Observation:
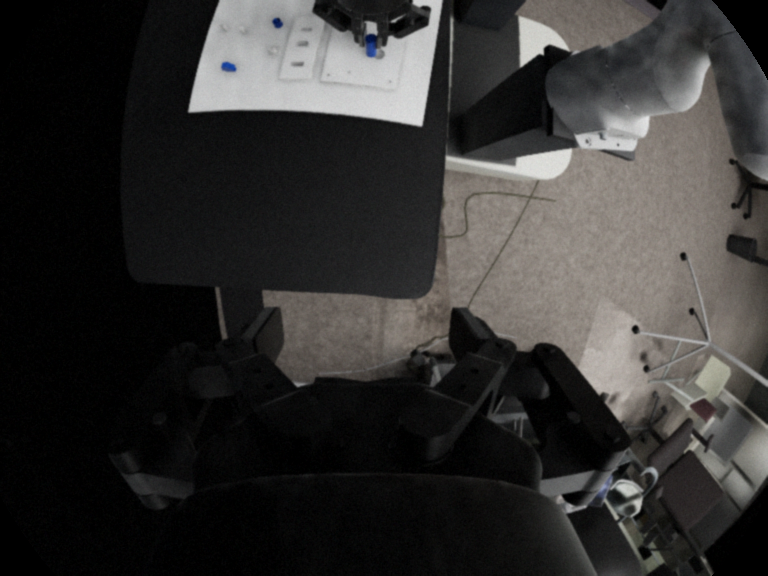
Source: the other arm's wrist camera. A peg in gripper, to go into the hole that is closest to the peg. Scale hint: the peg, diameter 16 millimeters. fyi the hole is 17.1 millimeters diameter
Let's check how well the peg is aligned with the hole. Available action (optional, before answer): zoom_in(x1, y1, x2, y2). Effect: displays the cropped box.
zoom_in(330, 0, 430, 100)
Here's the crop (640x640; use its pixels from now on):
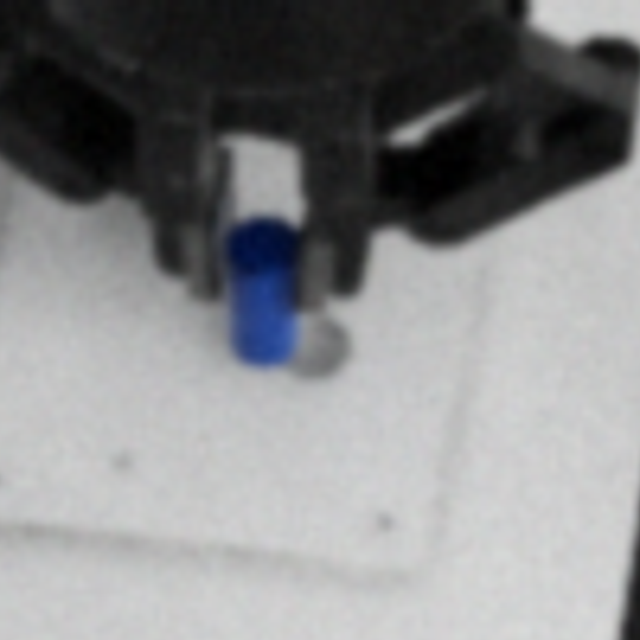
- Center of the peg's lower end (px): (263, 340)
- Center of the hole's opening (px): (312, 346)
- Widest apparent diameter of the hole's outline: 76 px
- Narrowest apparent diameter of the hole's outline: 61 px
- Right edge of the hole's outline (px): (350, 346)
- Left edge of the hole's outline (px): (274, 346)
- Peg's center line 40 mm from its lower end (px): (264, 263)
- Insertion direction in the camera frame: [-0.03, -0.31, 0.95]
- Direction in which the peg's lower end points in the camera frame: [-0.04, -0.31, 0.95]
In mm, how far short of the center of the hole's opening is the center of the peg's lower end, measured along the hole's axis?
Can't tell exactly at this size: about 0 to 14 mm. A closer look would settle it.
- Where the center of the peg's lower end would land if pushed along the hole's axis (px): (263, 341)
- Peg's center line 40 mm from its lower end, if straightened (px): (261, 264)
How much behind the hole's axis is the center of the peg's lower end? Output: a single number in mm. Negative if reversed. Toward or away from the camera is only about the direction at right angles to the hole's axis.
1.4
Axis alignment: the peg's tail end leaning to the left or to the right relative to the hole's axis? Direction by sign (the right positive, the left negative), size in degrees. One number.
1
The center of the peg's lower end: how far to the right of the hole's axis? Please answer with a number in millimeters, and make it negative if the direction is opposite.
-11.1
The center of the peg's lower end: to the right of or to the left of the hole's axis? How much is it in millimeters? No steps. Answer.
Left, 11.1 mm
